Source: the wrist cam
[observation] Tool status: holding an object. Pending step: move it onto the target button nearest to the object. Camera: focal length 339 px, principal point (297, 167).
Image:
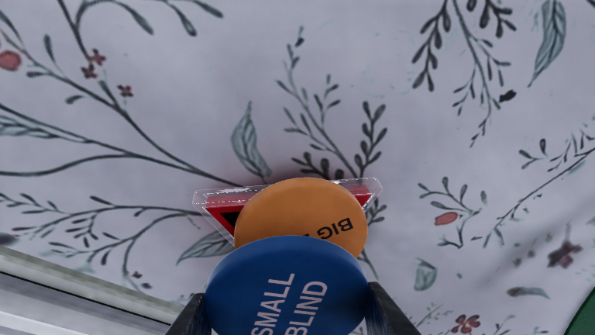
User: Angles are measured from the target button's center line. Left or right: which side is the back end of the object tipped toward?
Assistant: Left

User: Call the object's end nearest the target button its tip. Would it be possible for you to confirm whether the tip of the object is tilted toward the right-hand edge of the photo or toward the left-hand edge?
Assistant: It is tilted toward the right-hand edge.
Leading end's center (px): (287, 292)
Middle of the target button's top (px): (302, 241)
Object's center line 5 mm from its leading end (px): (288, 307)
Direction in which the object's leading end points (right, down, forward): [-0.06, -0.53, 0.84]
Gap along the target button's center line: 21 mm
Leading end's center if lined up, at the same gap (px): (311, 289)
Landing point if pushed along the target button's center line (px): (281, 244)
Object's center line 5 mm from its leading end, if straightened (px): (289, 307)
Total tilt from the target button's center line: 4°
